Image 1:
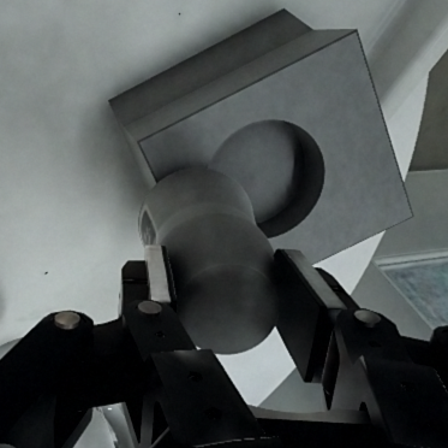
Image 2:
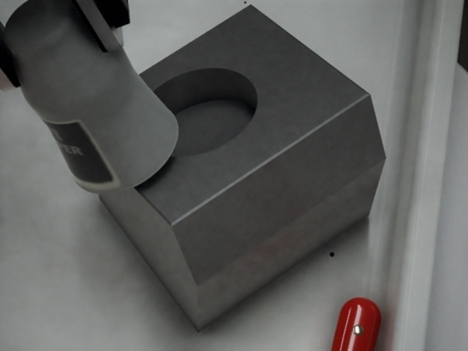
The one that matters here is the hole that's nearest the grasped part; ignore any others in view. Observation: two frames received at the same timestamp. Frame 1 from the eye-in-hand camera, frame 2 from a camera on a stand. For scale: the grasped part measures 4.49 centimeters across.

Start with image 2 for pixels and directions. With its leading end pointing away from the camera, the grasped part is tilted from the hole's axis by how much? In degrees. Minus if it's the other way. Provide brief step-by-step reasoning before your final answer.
If it were straight, the grasped part would be seen about 50° from end-on
It's seen about 50° from end-on
Its rear end leans 50 - 50 = 0°
Answer: 0
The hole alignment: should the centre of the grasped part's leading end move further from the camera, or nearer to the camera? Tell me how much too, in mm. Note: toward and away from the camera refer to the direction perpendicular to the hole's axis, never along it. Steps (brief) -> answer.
Image 2: leading end at (123, 147), hole at (196, 110)
Image 1: leading end at (195, 223), hole at (265, 181)
Let g be the gap along the axis, d the offset away from image 2's camera, and s the offset to the right in image 2
s ≈ -30.7 mm
In image 2 it looks -3.3 mm out along the axis: 0.76 g + 0.64 d + 0.02 s = -3.3
In image 1 it looks -12.3 mm out along the axis: 0.45 g - 0.6 d + 0.66 s = -12.3
Solving: g = 4.7 mm, d = -9.8 mm
Answer: further, 9.8 mm
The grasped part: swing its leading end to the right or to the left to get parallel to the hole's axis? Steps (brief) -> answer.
Leading end at (123, 147)
50 mm back along its center line: (63, 57)
If it were straight, that would be at (80, 48)
The difference has a component of 19.2 px to the left
At about 2.84 px/mm, that's 19.2 / 2.84 = 6.8 mm
Its rear end leans asin(6.8 / 50) = 8° that way, so its leading end points to the right
Answer: left
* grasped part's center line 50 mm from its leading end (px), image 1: (217, 281)
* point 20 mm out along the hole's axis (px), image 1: (286, 195)
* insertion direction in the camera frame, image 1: [-0.08, -0.32, 0.94]
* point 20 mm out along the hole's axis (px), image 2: (181, 72)
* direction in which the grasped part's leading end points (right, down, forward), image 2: [0.37, 0.62, 0.69]
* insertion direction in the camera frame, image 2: [0.25, 0.68, 0.69]
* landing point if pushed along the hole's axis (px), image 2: (127, 155)
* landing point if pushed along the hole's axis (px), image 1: (192, 219)
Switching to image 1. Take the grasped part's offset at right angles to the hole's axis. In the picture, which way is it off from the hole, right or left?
left
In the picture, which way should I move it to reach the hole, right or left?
right
